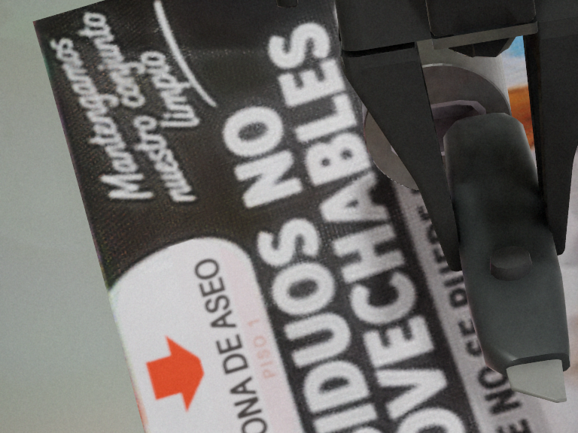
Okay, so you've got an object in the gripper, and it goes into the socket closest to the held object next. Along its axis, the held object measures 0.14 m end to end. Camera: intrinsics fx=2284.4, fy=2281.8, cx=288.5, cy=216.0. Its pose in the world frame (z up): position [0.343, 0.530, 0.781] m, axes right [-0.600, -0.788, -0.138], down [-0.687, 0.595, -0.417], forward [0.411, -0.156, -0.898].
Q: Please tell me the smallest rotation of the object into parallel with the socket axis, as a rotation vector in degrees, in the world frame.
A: [0, 1, -1]
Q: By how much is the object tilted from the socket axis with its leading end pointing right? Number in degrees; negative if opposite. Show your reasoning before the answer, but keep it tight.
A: Leading end at (481, 128)
50 mm back along its center line: (498, 215)
If it were straight, that would be at (494, 215)
The difference has a component of 3.9 px right
At about 3.47 px/mm, that's 3.9 / 3.47 = 1.1 mm
Its tail end leans asin(1.1 / 50) = 1° that way, so its leading end points left
Final answer: -1
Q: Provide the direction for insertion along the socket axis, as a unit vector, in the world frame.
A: [0.72, -0.45, -0.54]
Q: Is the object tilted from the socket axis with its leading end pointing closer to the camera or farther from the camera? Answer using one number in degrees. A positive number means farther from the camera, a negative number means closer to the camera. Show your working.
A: If it were straight, the object would be seen about 30° from end-on
It's seen about 31° from end-on
Its tail end leans 31 - 30 = 1° farther from the camera, so its leading end points closer to the camera
Final answer: -1
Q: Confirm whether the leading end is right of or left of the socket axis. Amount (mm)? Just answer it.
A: right, 13.4 mm
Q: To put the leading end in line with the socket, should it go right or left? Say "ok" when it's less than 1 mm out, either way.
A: left
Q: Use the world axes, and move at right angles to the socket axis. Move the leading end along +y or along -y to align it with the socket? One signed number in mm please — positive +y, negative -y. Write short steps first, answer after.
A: Move right ≈ -13.4 mm, along [-0.53, -0.85, -0.01]
Move farther from the camera ≈ 3.6 mm, along [-0.45, 0.29, -0.84]
y: -13.4 × -0.85 + 3.6 × 0.29 = 12.4 mm
Final answer: 12.4
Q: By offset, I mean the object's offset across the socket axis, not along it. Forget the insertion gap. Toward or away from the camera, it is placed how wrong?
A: Too much toward the camera
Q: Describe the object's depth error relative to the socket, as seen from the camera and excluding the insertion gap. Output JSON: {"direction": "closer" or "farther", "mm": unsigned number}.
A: {"direction": "closer", "mm": 3.6}
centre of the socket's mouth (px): (438, 129)
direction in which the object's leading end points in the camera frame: [-0.03, -0.54, 0.84]
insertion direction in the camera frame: [0.00, -0.53, 0.85]
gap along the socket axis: 8.8 mm
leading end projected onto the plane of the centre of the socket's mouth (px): (479, 114)
